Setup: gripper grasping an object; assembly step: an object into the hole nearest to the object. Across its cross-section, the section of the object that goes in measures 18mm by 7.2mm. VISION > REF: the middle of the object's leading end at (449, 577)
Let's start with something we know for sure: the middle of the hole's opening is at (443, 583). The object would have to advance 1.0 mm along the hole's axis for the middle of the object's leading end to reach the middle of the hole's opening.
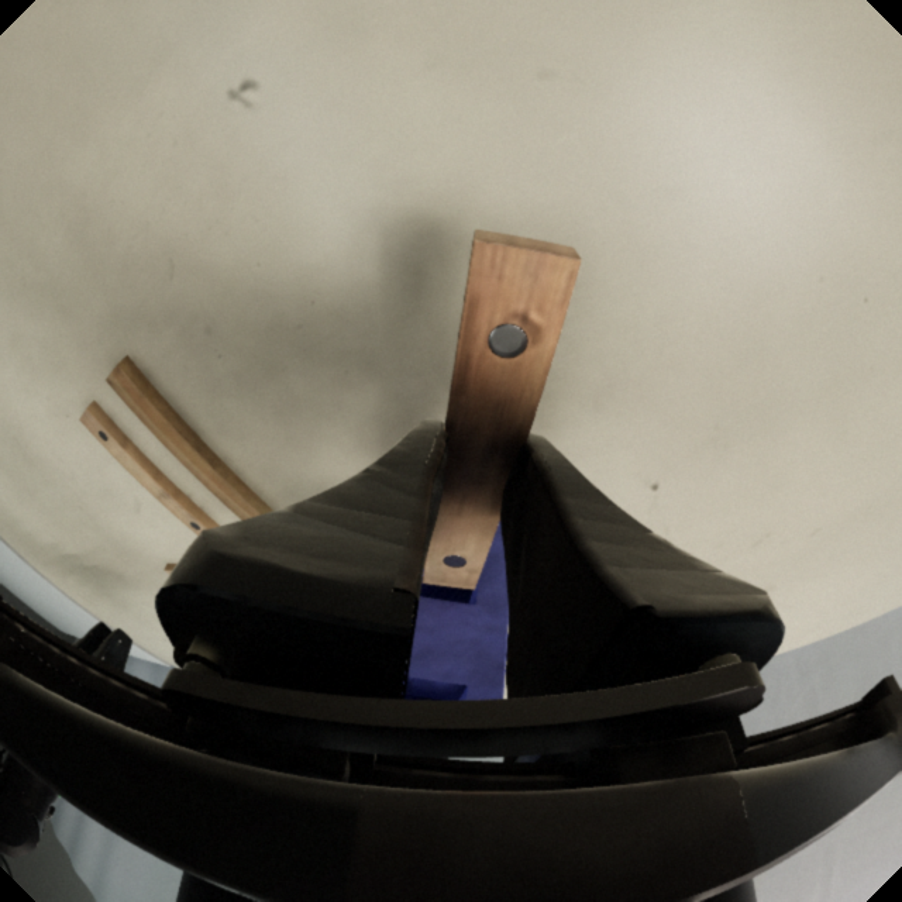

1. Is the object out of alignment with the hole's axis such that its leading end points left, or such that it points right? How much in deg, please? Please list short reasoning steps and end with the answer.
Leading end at (449, 577)
50 mm back along its center line: (472, 480)
If it were straight, that would be at (471, 479)
The difference has a component of 1.1 px right
At about 4.06 px/mm, that's 1.1 / 4.06 = 0.3 mm
Its rear end leans asin(0.3 / 50) = 0° that way
So: 0°

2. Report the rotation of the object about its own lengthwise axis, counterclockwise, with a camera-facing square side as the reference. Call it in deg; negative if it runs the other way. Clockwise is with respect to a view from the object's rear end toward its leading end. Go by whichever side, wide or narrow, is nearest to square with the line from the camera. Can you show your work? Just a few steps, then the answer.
Across its leading end, its midline runs from (423, 574) to (475, 580)
Square to the camera, that would run from (423, 571) to (475, 583)
So it's rolled about 7° counterclockwise
So: 7

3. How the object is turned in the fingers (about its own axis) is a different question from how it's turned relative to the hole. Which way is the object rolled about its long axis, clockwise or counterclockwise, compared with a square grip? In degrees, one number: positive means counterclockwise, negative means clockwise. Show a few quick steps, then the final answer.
Across its leading end, its midline runs from (423, 574) to (475, 580)
Square in the fingers, that would run from (423, 574) to (475, 580)
So it's rolled about 0°
So: 0

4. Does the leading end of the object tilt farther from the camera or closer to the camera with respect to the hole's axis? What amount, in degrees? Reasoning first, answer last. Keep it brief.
Leading end at (449, 577)
50 mm back along its center line: (472, 480)
If it were straight, that would be at (471, 479)
The difference has a component of 0.4 px closer to the camera
At about 2.97 px/mm, that's 0.4 / 2.97 = 0.1 mm
Its rear end leans asin(0.1 / 50) = 0° that way
So: 0°

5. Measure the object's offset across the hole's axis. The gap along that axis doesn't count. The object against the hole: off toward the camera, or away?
away

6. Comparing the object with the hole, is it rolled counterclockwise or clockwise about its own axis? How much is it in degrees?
2° counterclockwise
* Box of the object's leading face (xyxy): [421, 565, 475, 590]
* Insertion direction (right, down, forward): [-0.11, 0.72, 0.69]
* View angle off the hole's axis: 29°
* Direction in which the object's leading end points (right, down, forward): [-0.12, 0.71, 0.69]
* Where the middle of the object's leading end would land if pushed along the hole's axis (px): (449, 579)
